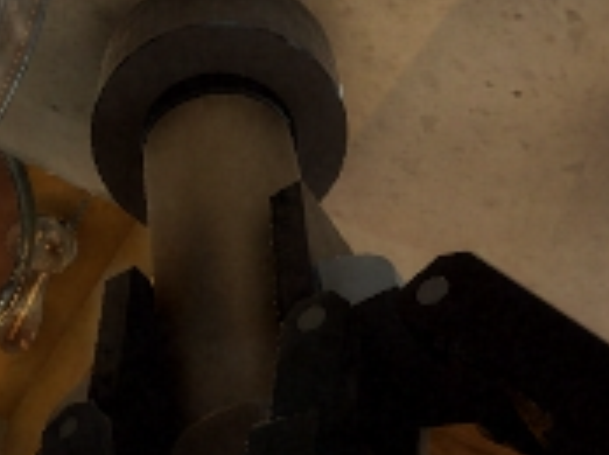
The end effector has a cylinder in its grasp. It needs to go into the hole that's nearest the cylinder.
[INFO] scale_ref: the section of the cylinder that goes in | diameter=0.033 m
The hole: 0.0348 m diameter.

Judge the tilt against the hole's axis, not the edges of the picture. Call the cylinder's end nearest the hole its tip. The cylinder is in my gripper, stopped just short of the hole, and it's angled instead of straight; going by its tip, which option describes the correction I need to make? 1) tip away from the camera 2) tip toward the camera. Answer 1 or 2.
1
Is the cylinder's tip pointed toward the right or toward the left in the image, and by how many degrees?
Toward the left, 6°
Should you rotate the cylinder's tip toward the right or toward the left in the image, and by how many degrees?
Toward the right, 6°
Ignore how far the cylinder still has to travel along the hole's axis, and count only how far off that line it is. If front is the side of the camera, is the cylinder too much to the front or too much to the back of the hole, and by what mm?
Too much to the front, 1.6 mm.
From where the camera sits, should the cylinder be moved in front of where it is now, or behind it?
behind
